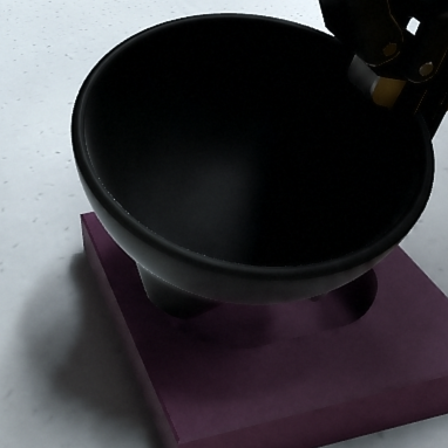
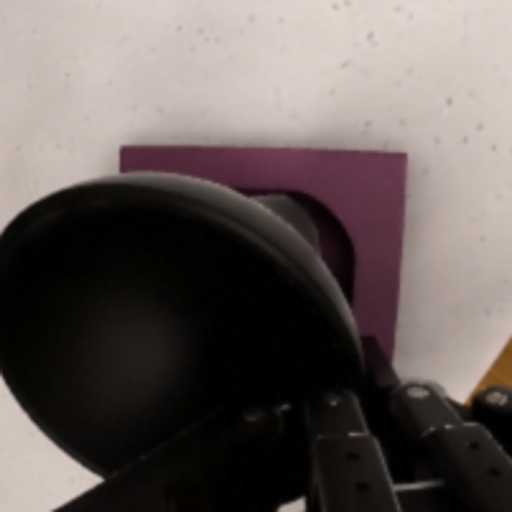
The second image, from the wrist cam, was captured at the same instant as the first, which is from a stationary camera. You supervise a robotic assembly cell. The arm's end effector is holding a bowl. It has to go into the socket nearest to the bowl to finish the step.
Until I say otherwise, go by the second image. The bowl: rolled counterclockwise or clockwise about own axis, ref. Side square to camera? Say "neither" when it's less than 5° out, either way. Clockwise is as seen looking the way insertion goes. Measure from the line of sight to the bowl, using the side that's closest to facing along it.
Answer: Counterclockwise
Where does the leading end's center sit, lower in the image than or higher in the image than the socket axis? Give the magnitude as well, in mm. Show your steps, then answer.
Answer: Leading end at (216, 277), socket at (246, 294)
Gap along the axis ≈ 12.0 mm
Pushed straight in, it lands at (226, 270)
Its miss has a component of 22.0 px up in the image
Scale that way ≈ 2.47 px/mm
Offset = 22.0 / 2.47 = 8.9 mm
Answer: 8.9 mm higher
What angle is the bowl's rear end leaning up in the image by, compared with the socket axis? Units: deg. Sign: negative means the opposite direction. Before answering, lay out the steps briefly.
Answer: Leading end at (216, 277)
50 mm back along its center line: (166, 358)
If it were straight, that would be at (158, 313)
The difference has a component of 47.5 px down in the image
At about 3.15 px/mm, that's 47.5 / 3.15 = 15.1 mm
Its rear end leans asin(15.1 / 50) = 18° that way, so its leading end points up in the image
Answer: -18
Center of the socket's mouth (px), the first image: (252, 264)
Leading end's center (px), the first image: (223, 232)
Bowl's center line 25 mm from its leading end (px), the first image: (232, 193)
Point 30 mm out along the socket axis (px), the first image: (253, 203)
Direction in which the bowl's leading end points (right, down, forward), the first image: [0.01, 0.66, 0.75]
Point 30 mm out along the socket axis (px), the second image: (221, 315)
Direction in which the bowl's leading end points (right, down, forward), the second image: [0.25, -0.43, 0.87]
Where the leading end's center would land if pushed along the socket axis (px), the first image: (223, 255)
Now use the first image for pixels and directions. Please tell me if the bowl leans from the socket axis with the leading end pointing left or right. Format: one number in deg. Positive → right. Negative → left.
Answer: -8
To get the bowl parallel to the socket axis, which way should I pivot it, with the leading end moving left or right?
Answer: Right
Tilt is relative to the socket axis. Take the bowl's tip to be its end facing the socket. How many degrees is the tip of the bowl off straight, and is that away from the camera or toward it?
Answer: 16°, away from the camera
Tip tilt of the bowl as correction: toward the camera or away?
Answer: As correction, the tip should be tilted 16° toward the camera.
